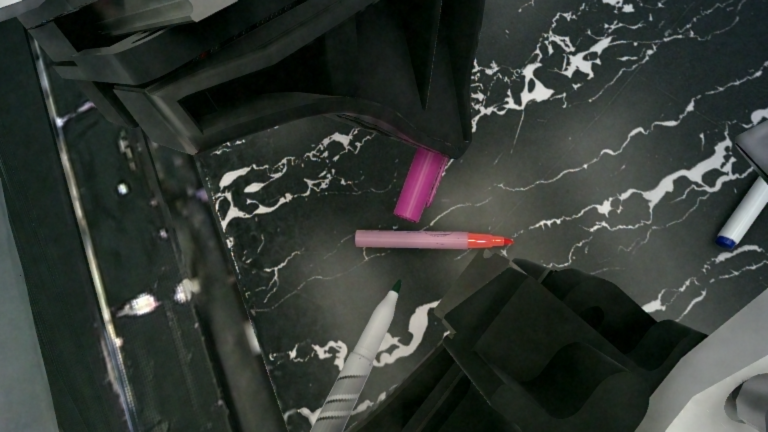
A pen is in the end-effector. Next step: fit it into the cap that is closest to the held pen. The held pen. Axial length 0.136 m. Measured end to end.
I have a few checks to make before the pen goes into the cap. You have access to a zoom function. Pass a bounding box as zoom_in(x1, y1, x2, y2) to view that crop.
zoom_in(320, 160, 490, 330)
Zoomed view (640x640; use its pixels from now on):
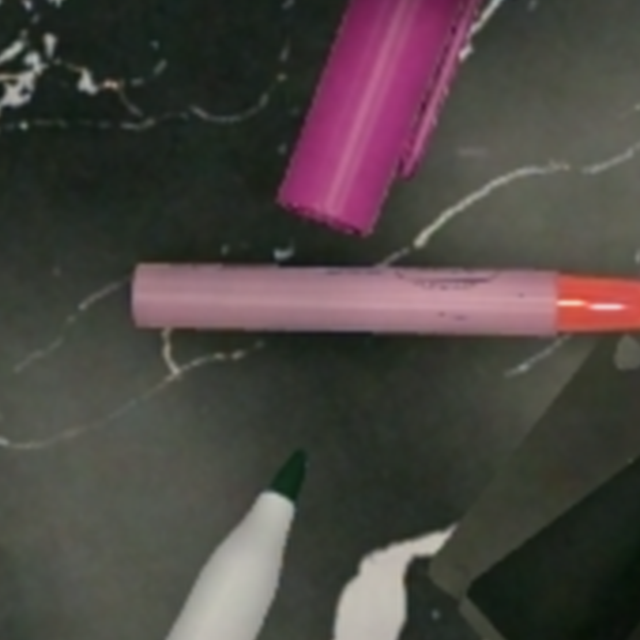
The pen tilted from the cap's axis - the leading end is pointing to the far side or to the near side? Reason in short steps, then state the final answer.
If it were straight, the pen would be seen about 93° from end-on
It's seen about 66° from end-on
Its back end leans 93 - 66 = 27° to the near side, so its leading end points to the far side
Answer: far side
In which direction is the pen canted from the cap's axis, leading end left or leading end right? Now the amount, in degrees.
right, 5°
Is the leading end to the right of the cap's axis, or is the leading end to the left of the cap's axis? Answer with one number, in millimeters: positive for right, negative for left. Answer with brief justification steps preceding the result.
Leading end at x=303, y=450, cap at x=322, y=218
Gap along the axis ≈ 24.5 mm
Pushed straight in, it lands at x=380, y=246
Its miss has a component of 64.0 px right
Scale that way ≈ 9.02 px/mm
Offset = 64.0 / 9.02 = 7.1 mm
Answer: 7.1
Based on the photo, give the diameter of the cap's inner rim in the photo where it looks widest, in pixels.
84 px
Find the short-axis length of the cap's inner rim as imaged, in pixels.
7 px
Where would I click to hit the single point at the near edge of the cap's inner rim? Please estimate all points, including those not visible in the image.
x=323, y=214
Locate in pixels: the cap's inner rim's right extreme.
x=362, y=233
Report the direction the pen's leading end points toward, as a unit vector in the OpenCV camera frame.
[0.43, -0.75, 0.50]
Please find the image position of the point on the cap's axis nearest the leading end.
x=241, y=430
